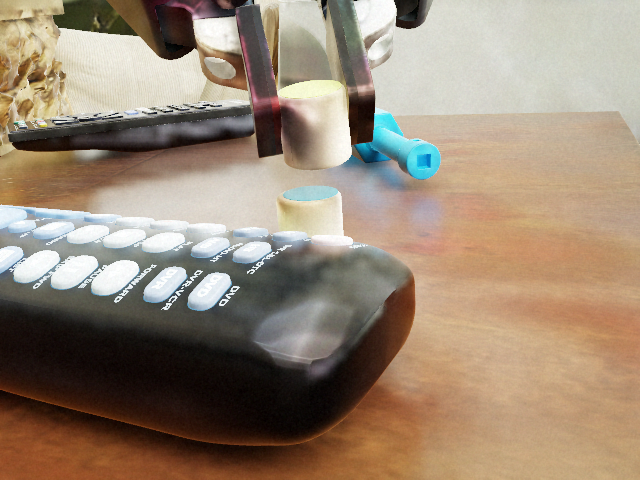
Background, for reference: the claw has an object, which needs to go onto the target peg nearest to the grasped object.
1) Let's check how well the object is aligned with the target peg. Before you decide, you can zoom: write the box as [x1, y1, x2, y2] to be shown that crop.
[210, 50, 410, 250]
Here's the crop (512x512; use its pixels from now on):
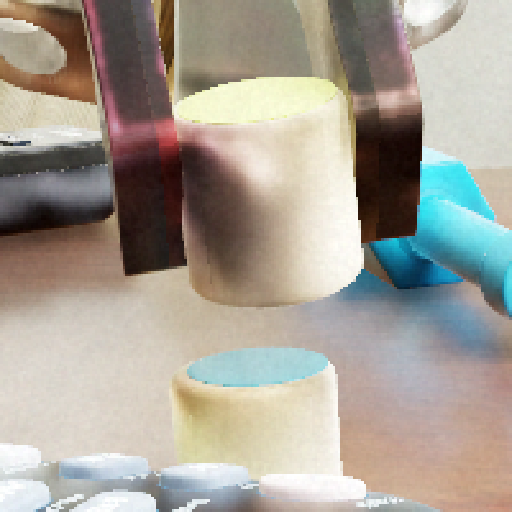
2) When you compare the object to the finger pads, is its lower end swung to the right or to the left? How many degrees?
0°
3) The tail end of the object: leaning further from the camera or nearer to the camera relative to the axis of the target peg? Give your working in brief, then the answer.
Lower end at (276, 278)
10 mm back along its center line: (266, 188)
If it were straight, that would be at (270, 184)
The difference has a component of 2.3 px nearer to the camera
At about 1.56 px/mm, that's 2.3 / 1.56 = 1.5 mm
Its tail end leans asin(1.5 / 10) = 9° that way, so its lower end points further from the camera
Final answer: nearer
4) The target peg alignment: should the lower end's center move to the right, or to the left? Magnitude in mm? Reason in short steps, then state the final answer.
Lower end at (276, 278), target peg at (251, 367)
Gap along the axis ≈ 9.8 mm
Pushed straight on, it lands at (282, 367)
Its miss has a component of 31.4 px to the right
Scale that way ≈ 9.23 px/mm
Offset = 31.4 / 9.23 = 3.4 mm
Final answer: 3.4 mm left
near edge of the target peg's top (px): (252, 389)
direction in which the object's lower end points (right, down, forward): [0.11, 0.88, 0.46]
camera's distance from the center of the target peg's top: 20.1 cm
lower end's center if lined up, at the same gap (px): (244, 278)
